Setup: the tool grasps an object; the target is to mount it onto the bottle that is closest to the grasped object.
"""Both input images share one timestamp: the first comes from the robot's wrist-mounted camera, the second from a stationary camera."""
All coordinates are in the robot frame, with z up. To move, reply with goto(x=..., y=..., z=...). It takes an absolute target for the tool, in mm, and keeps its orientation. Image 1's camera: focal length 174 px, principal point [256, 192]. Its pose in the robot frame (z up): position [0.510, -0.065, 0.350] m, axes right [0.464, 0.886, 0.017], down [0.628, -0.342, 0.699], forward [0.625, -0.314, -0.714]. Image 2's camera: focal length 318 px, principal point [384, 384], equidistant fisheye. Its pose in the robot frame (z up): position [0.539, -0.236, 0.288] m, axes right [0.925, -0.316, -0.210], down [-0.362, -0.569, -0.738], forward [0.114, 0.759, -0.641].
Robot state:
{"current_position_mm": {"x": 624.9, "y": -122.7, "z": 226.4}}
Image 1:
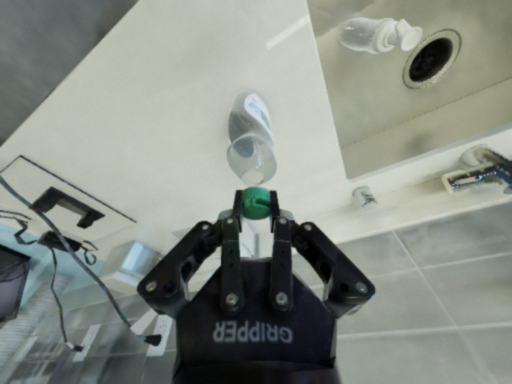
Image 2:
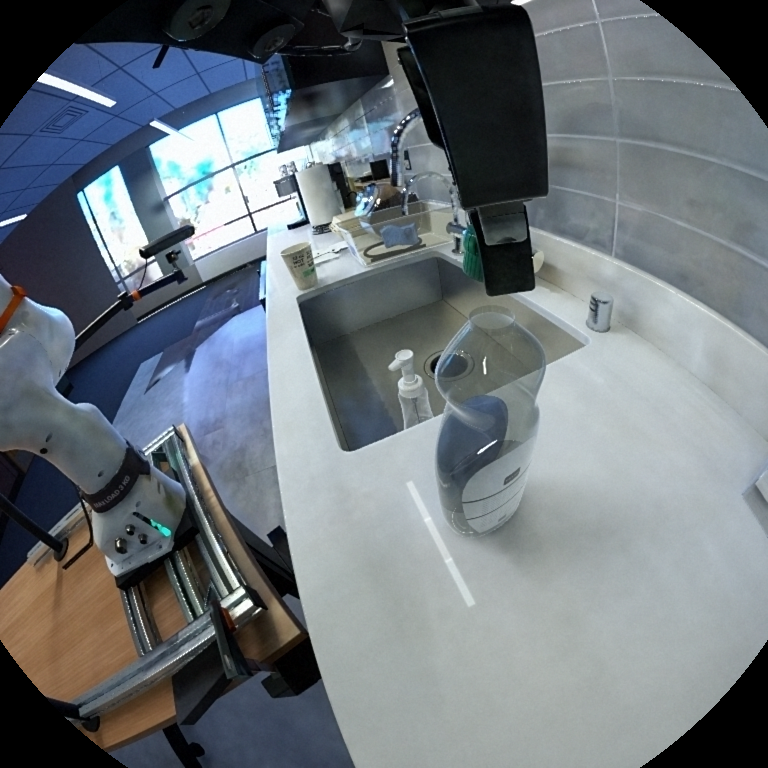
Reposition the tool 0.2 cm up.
goto(x=624.9, y=-122.7, z=228.4)
